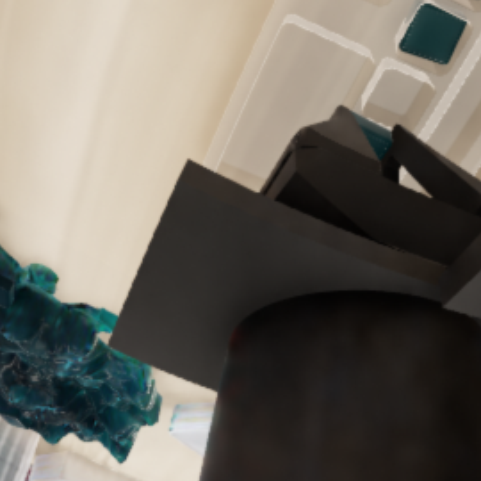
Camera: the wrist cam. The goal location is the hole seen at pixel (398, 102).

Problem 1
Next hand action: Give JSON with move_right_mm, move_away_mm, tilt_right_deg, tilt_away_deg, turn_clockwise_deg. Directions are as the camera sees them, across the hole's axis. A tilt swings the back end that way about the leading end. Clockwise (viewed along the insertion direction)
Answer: {"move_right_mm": 17.6, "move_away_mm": -10.6, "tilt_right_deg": 5, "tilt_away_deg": 0, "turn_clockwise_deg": -3}
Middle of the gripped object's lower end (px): x=356, y=137
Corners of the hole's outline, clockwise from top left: x=386, y=65, x=438, y=88, x=408, y=136, x=357, y=115
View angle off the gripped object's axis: 33°
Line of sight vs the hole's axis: 29°
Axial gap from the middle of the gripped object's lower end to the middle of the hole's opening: 3.6 mm
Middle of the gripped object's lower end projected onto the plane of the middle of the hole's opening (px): x=356, y=132
